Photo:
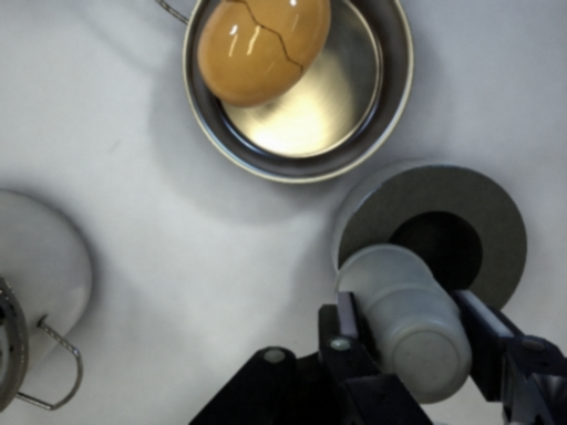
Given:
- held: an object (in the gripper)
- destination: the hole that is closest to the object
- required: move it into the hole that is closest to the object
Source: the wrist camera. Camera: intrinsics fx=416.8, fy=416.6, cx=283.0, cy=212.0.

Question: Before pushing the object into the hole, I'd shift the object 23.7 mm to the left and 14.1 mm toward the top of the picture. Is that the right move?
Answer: Not yet. That move goes the wrong way. Swing the object's rear end 4.4° to the right and 7.6° toward the bottom of the picture, pivoting on its leading end. Shift the object 23.7 mm to the right and 14.1 mm toward the top of the picture. Then push it straight in.
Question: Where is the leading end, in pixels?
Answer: (383, 291)
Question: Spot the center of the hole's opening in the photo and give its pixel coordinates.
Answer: (432, 259)
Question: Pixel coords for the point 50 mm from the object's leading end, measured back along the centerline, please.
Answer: (408, 334)
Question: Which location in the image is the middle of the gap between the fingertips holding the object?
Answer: (398, 313)
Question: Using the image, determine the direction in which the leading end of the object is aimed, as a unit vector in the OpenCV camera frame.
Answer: [0.06, -0.11, 0.99]
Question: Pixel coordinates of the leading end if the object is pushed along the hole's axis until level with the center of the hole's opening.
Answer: (380, 287)
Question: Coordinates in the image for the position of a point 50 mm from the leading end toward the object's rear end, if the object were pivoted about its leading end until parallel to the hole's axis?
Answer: (418, 351)
